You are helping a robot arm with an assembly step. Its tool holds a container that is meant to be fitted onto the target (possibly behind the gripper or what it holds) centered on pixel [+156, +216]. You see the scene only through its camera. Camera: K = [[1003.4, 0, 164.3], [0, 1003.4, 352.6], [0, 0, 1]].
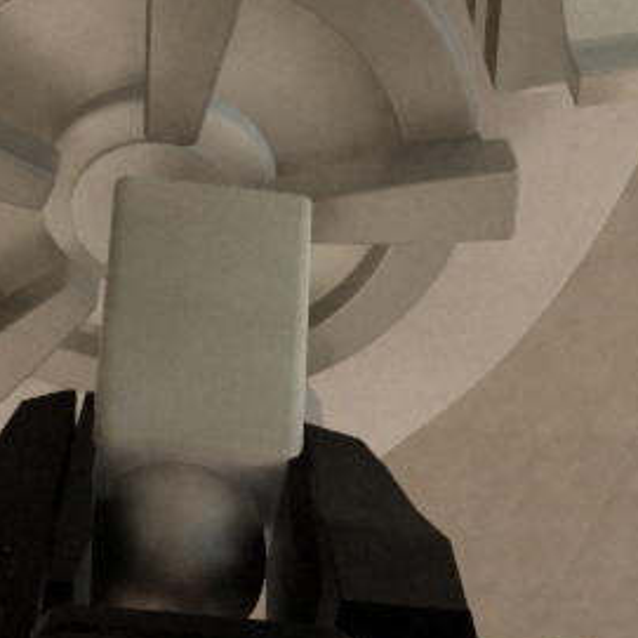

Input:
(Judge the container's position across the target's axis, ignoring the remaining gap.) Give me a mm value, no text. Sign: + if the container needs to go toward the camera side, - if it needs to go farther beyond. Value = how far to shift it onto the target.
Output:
-7
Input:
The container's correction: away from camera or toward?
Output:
Away from the camera.
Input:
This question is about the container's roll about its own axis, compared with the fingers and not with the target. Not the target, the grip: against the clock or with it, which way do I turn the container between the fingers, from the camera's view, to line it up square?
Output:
against
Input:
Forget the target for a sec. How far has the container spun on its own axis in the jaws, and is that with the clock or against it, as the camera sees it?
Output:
2 degrees with the clock
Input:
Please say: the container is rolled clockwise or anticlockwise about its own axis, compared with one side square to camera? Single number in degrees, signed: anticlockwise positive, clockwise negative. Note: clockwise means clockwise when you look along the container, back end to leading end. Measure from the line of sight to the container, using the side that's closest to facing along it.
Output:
-4
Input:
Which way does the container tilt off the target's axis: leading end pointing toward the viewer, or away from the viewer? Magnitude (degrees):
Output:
0°
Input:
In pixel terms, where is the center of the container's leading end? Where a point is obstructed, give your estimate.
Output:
x=203, y=258
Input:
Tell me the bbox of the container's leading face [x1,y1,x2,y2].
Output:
[106, 172, 314, 334]
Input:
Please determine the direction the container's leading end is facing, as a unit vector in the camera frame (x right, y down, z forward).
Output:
[0.07, -0.72, 0.69]
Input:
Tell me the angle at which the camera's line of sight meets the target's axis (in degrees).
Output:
38°
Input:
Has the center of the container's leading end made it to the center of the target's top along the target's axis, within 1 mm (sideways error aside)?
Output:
no
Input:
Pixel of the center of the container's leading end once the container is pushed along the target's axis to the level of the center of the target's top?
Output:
x=205, y=190
